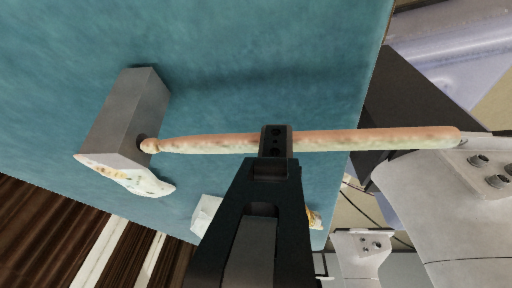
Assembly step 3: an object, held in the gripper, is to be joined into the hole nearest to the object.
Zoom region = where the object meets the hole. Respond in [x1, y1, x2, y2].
[110, 110, 210, 210]
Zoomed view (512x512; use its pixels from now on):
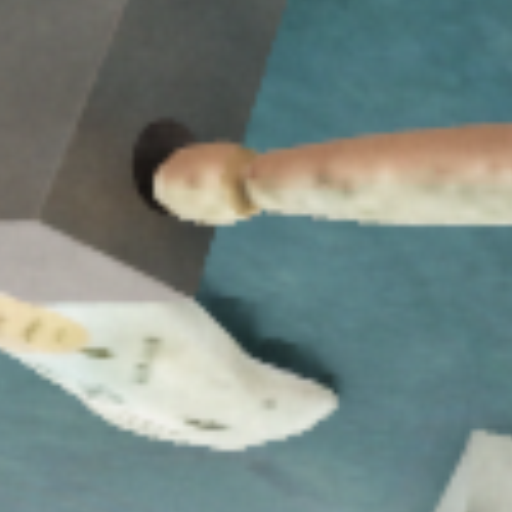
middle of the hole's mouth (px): [169, 166]
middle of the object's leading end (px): [160, 184]
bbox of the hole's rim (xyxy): [132, 118, 202, 215]
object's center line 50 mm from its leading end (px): [439, 176]
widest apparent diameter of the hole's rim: 97 px
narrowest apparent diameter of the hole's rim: 70 px
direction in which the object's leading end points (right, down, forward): [-0.99, 0.03, 0.14]
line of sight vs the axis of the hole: 53 degrees
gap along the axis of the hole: 2.1 mm
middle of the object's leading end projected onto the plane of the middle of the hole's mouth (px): [149, 184]

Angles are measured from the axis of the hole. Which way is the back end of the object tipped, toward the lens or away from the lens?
Toward the lens

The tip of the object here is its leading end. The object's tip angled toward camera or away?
away

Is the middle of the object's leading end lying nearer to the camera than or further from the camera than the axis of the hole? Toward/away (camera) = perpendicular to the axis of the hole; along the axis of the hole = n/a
nearer

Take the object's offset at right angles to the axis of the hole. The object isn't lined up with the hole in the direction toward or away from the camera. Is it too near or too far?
Too near

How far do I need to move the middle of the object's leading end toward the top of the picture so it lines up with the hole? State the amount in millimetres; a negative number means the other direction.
+3.0
